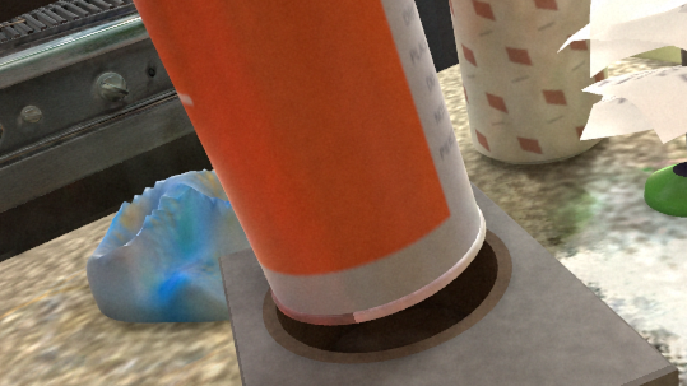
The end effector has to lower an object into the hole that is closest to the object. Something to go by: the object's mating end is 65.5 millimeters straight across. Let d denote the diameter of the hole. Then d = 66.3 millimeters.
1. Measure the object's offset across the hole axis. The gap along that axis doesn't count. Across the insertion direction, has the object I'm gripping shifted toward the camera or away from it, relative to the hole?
It has shifted away from the camera.
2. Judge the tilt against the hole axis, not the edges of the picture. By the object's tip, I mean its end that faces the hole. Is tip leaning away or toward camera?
toward
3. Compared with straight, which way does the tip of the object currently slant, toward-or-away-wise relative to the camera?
Toward the camera
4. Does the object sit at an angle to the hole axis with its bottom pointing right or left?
right
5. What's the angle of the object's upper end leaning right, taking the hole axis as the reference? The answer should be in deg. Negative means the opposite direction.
-6
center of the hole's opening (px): (385, 278)
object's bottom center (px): (378, 255)
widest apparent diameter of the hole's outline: 227 px
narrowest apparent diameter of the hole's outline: 123 px
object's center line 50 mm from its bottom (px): (317, 100)
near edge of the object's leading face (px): (393, 315)
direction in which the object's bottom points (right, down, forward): [0.31, 0.84, 0.44]
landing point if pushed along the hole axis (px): (383, 273)
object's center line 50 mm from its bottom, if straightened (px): (338, 95)
